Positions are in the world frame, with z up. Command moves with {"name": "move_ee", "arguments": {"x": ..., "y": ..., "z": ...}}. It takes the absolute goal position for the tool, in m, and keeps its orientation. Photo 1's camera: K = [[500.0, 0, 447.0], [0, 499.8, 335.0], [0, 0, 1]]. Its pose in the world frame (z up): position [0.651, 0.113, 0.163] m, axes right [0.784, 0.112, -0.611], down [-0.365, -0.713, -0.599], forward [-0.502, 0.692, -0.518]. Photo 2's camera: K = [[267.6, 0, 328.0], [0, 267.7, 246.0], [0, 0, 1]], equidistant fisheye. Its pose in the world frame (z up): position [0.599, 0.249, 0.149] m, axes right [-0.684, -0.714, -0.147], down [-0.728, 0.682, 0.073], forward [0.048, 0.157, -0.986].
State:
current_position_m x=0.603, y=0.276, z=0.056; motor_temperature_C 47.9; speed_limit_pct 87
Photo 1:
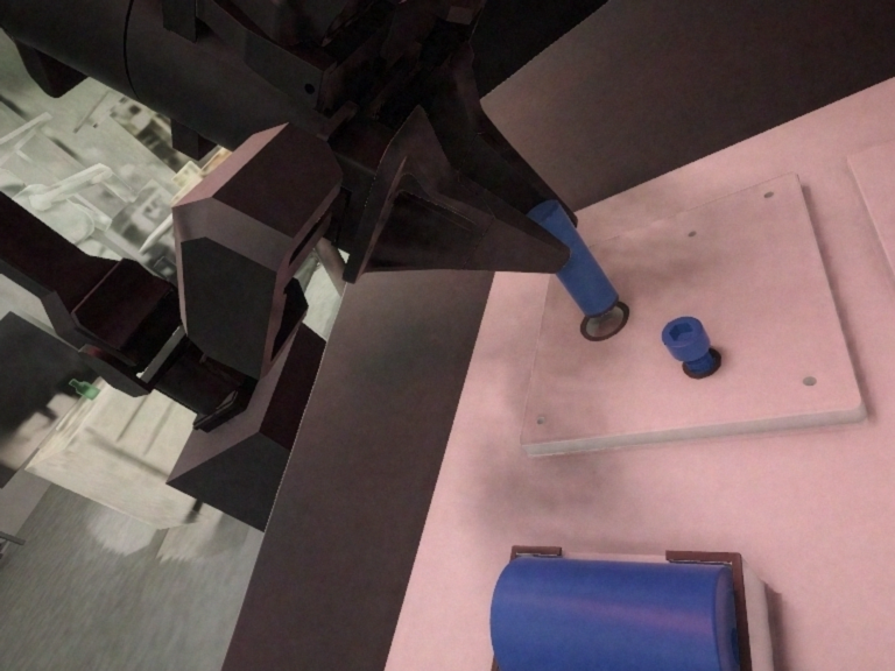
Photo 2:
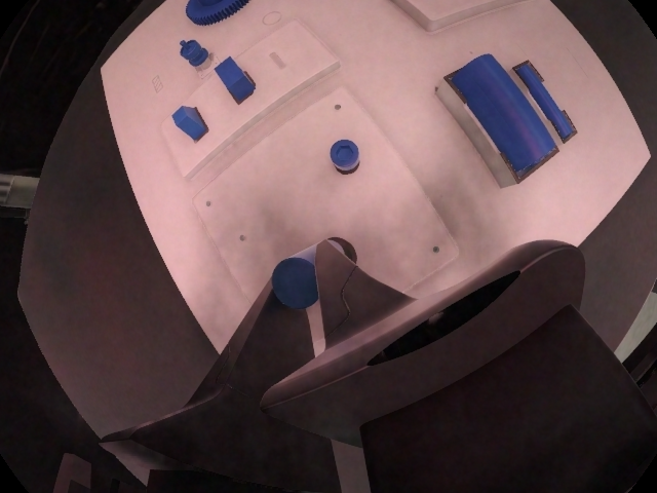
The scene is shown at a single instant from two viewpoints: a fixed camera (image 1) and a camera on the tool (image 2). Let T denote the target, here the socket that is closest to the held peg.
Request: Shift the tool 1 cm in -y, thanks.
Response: {"name": "move_ee", "arguments": {"x": 0.603, "y": 0.266, "z": 0.056}}
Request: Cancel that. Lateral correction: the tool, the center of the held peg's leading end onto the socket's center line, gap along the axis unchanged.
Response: {"name": "move_ee", "arguments": {"x": 0.600, "y": 0.276, "z": 0.056}}
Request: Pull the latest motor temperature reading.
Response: 47.9 C
